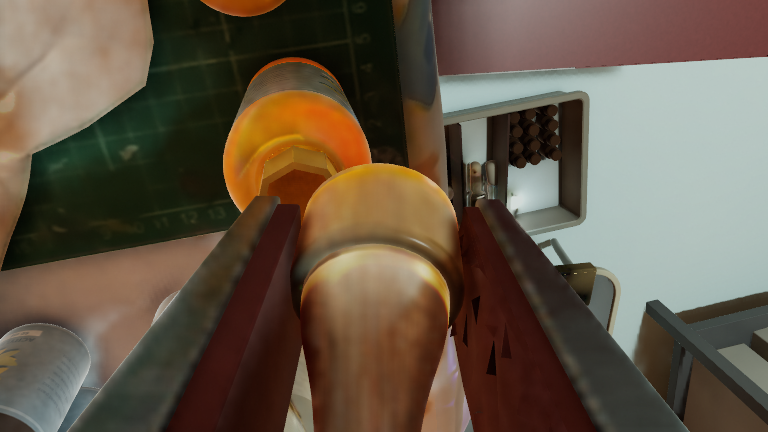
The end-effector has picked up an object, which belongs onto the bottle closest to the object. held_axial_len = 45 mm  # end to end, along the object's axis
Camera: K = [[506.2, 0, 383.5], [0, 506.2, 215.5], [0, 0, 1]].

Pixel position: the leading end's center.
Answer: [380, 228]
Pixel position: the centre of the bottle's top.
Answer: [301, 204]
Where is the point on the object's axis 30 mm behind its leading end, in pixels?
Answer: [369, 407]
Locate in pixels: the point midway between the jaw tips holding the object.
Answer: [377, 270]
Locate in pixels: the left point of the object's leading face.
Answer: [305, 233]
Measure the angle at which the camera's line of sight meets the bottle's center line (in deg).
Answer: 23°
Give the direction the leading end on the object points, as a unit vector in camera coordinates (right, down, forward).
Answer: [0.03, -0.58, 0.82]
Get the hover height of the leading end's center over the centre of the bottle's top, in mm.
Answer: 27 mm
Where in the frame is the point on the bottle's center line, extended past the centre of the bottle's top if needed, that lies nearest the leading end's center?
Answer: [304, 274]
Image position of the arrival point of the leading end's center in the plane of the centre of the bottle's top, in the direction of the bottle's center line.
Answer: [358, 168]
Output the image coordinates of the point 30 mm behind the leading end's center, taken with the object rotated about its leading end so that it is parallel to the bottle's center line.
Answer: [430, 365]
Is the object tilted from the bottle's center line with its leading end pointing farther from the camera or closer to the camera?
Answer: closer
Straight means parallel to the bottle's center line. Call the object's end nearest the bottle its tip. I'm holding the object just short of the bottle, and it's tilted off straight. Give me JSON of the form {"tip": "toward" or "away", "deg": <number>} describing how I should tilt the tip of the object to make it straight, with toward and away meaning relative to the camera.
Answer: {"tip": "away", "deg": 9}
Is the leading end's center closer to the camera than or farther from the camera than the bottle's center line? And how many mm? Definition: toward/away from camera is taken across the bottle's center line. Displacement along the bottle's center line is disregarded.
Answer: closer, 5 mm
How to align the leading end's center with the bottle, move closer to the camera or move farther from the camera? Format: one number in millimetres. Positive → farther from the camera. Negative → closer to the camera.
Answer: +5
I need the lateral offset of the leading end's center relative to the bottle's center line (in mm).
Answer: 13 mm
